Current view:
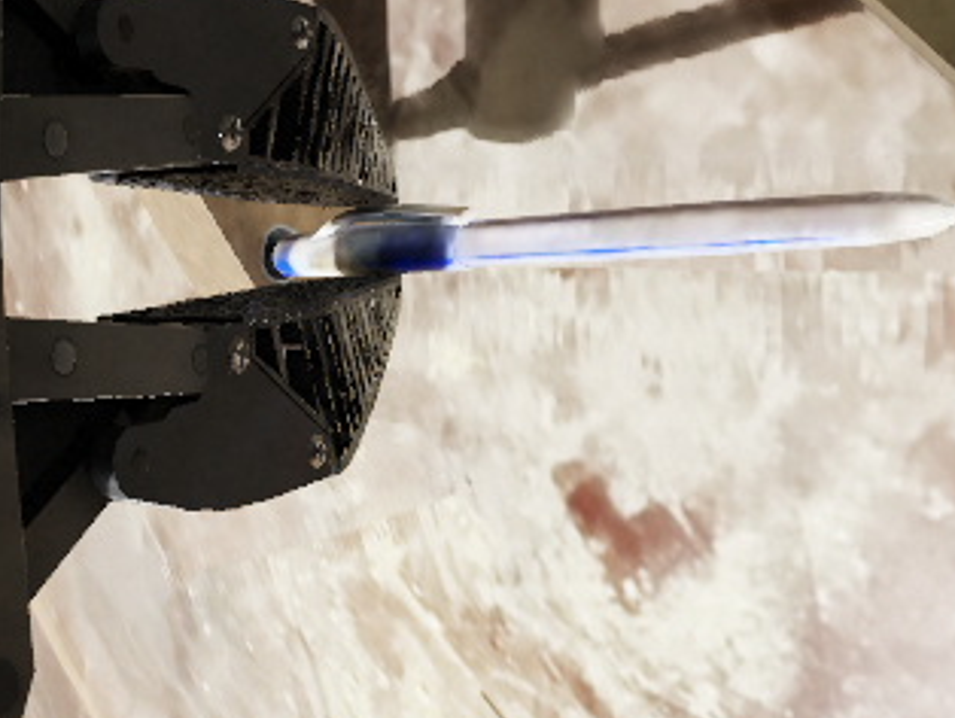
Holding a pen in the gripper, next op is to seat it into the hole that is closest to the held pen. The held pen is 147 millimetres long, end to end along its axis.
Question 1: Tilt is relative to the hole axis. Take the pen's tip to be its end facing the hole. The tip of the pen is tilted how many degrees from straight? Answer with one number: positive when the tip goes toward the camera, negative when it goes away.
-7°

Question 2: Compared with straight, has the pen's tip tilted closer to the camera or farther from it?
Farther from the camera.
